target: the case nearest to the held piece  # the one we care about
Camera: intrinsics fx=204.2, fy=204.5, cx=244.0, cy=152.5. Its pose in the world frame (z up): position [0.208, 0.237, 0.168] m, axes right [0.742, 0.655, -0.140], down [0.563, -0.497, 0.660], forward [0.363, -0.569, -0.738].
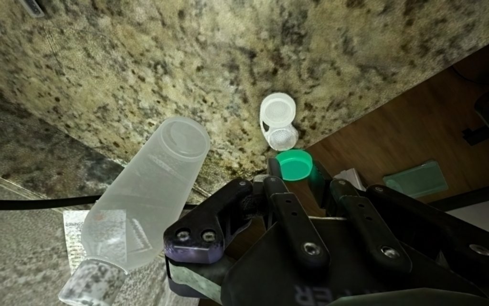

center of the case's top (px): [282, 140]
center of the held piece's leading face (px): [292, 162]
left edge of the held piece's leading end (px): [273, 163]
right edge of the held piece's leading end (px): [312, 160]
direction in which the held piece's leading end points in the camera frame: [0.05, -0.75, 0.66]
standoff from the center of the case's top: 3.71 cm
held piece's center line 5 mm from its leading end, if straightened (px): [292, 166]
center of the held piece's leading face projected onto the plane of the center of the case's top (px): [291, 135]
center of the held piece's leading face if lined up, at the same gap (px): [281, 167]
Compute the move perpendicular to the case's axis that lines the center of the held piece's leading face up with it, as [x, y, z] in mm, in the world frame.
[-0.9, -10.6, 0.0]
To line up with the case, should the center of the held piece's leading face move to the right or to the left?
left
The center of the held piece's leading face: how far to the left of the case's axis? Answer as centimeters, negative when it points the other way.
-0.87
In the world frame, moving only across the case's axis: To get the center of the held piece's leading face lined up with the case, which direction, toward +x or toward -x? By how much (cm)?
0.09 cm -x
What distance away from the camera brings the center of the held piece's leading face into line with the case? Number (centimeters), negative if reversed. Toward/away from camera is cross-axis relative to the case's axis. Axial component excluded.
0.61
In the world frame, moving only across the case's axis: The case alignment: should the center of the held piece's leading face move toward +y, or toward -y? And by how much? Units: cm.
1.06 cm -y
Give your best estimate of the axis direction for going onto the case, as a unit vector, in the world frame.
[0.00, 0.00, -1.00]
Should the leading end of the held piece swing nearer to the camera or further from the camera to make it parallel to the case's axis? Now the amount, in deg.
7° further
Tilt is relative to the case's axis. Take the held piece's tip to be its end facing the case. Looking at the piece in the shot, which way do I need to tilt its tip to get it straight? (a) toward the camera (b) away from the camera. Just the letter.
b
